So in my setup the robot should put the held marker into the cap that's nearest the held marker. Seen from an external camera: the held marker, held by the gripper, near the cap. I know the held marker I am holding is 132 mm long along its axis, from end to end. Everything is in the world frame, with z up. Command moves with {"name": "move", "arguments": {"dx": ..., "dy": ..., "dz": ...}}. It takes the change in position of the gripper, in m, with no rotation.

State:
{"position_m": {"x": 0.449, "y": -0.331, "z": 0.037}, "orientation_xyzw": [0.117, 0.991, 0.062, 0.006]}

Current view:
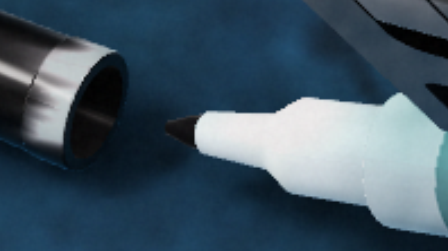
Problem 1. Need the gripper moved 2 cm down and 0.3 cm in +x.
{"name": "move", "arguments": {"dx": 0.003, "dy": 0.000, "dz": -0.020}}
